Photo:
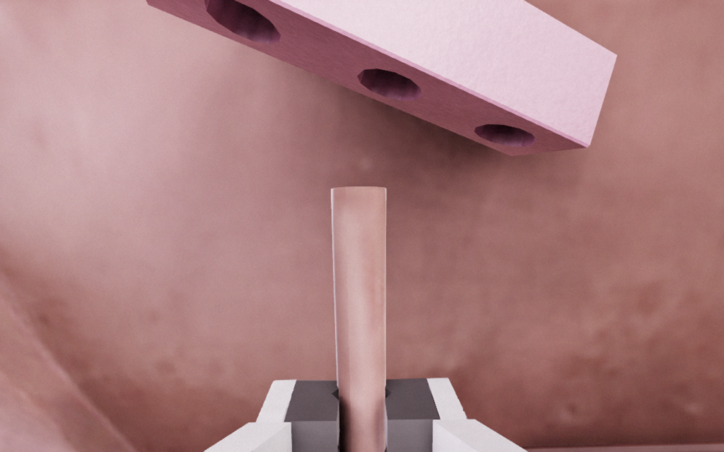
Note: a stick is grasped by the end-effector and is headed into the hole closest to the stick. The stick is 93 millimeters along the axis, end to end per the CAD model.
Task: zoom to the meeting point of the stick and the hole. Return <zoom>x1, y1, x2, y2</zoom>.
<zoom>140, 0, 590, 450</zoom>
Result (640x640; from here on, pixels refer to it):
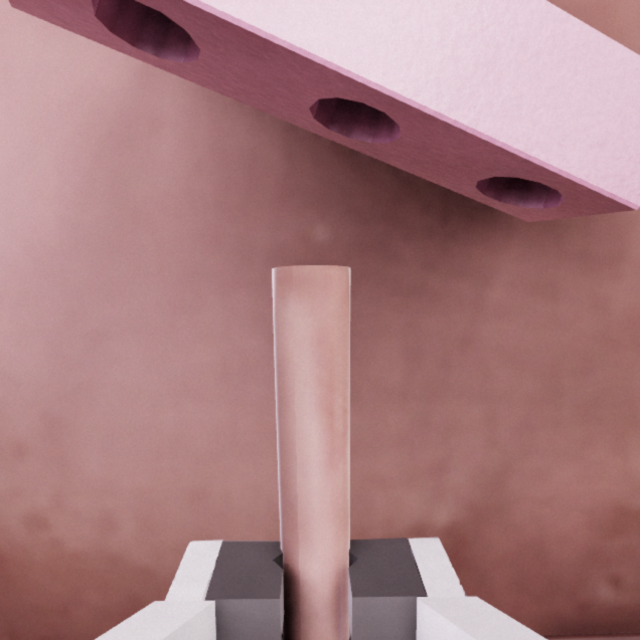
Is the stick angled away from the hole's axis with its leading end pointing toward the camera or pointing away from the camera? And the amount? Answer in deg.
0 degrees
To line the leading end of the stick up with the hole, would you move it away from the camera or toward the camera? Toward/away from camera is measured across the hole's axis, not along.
toward
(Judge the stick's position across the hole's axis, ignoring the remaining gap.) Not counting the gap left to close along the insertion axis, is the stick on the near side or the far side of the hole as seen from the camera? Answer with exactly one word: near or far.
far
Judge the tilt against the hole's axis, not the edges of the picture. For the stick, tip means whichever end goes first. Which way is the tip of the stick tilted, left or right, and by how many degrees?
Left, 17 degrees
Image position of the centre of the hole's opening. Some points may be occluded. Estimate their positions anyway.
[355, 122]
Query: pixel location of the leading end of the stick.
[311, 268]
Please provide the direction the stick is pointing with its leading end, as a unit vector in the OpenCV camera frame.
[-0.01, -1.00, -0.02]
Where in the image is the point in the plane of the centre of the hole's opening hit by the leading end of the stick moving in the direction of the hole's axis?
[352, 129]
